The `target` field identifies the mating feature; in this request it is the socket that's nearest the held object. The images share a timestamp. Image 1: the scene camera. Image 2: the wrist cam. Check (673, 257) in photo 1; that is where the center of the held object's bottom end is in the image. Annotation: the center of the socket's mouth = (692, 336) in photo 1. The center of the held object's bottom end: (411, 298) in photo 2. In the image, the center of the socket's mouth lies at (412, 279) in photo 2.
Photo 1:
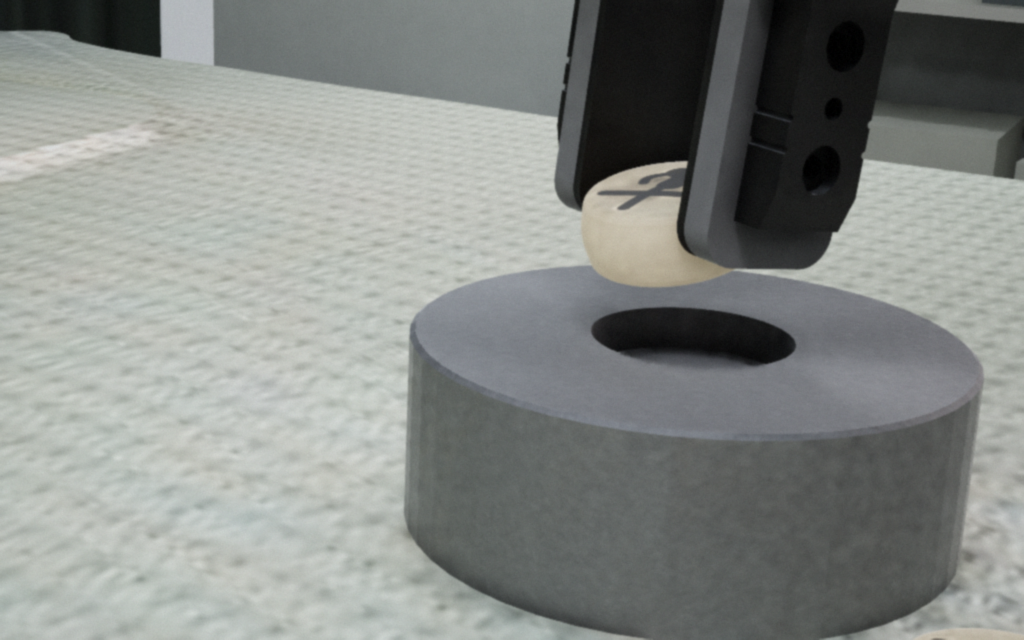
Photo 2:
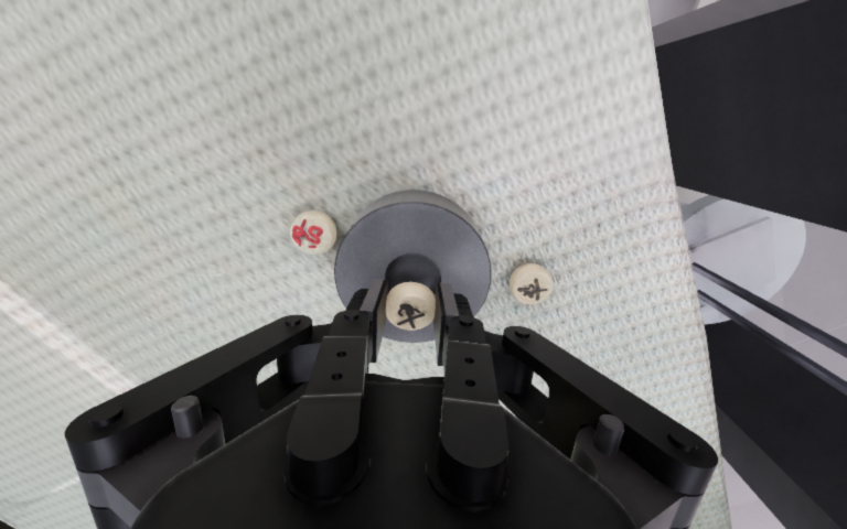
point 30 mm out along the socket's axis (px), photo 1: (709, 133)
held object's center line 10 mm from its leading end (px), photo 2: (410, 313)
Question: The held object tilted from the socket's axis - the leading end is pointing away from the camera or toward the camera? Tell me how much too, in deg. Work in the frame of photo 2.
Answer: toward, 12°
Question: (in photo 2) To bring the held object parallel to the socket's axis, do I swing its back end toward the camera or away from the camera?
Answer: toward
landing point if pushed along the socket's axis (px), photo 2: (412, 287)
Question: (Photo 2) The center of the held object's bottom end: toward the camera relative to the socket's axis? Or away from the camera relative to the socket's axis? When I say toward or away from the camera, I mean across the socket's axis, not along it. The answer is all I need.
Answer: away
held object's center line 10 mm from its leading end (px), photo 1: (666, 192)
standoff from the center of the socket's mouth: 12 mm
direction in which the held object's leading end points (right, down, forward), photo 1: [0.14, 0.91, 0.39]
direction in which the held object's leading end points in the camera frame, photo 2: [0.01, -0.60, 0.80]
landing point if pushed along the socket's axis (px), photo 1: (667, 339)
